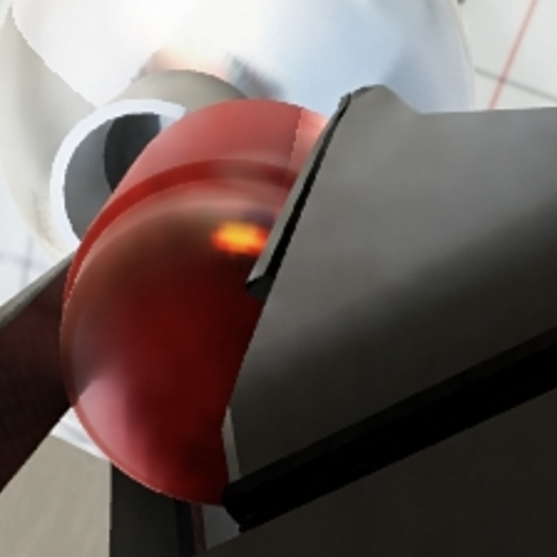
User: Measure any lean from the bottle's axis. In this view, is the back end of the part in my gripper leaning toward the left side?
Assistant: No
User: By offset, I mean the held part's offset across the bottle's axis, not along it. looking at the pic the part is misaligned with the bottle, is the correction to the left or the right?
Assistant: to the left
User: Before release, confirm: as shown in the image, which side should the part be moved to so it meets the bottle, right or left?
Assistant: Left
